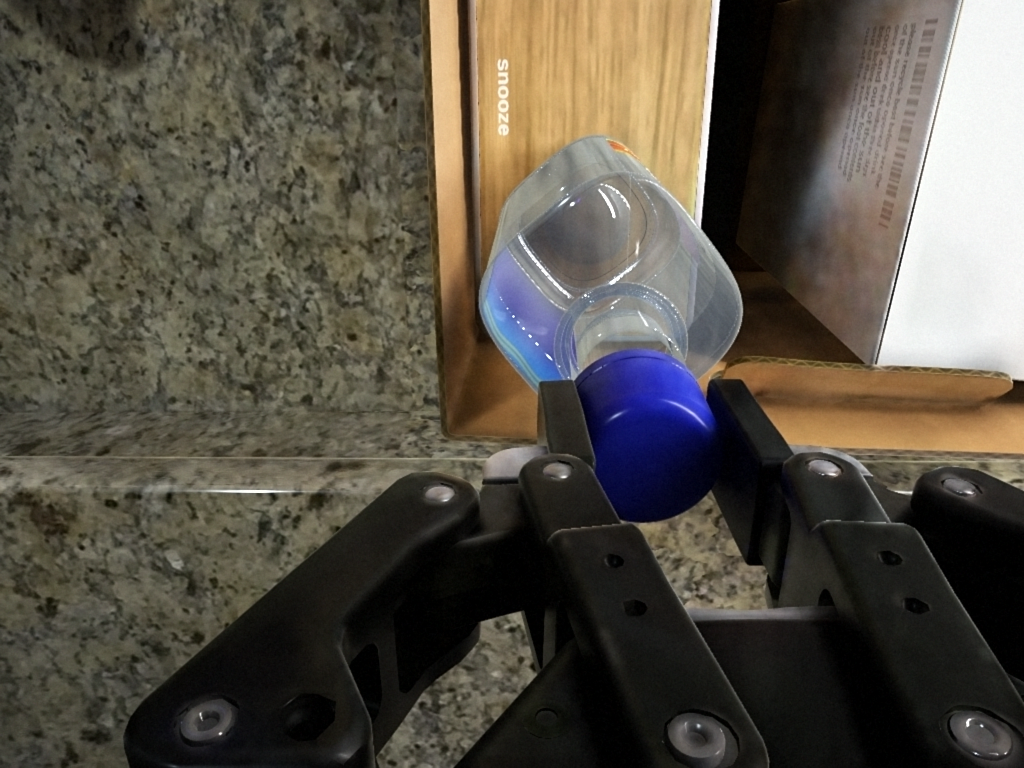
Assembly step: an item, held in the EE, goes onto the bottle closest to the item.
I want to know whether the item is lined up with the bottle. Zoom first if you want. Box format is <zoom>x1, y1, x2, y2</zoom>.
<zoom>480, 250, 720, 490</zoom>
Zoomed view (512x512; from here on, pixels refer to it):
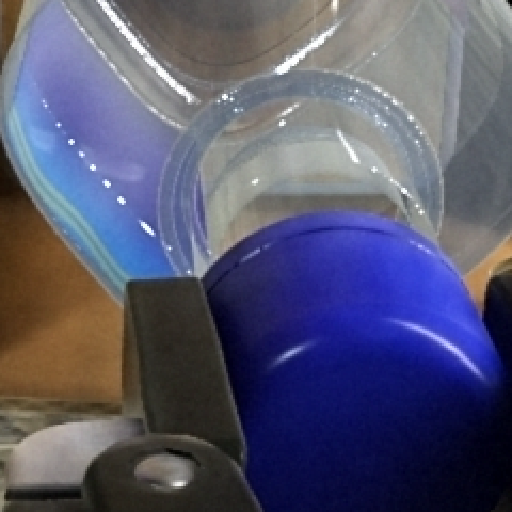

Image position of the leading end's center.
(324, 344)

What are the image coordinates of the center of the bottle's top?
(318, 274)

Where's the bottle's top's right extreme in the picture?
(440, 243)

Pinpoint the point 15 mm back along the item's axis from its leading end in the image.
(350, 423)

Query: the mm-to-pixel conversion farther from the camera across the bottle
9.0

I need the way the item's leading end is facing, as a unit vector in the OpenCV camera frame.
[-0.03, -0.46, 0.89]

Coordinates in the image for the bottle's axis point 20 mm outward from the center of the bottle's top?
(340, 355)

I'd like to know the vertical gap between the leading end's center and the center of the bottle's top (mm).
4.1

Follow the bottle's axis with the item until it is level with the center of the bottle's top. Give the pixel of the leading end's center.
(320, 328)

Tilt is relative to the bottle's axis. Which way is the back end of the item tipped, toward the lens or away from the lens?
Away from the lens

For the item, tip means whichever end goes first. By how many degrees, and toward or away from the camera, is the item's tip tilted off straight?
6.2 degrees, toward the camera.

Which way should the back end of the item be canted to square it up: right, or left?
It should be canted left.

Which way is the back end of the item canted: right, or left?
It's canted right.

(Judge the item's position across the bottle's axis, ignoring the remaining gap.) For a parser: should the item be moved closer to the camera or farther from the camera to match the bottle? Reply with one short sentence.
It should be moved closer to the camera.
